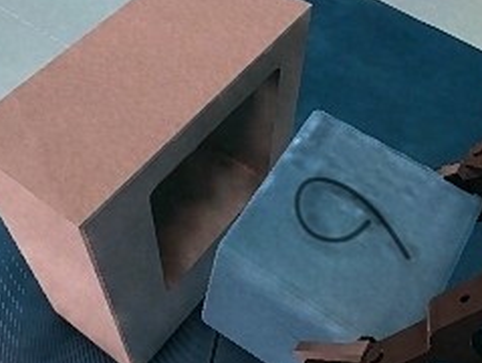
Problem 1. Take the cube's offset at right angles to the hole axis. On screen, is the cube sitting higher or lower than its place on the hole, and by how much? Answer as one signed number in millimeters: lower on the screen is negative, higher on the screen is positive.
-4 mm
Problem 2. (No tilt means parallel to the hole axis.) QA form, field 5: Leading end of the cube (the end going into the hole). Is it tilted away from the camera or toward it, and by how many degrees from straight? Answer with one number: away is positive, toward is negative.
-9°
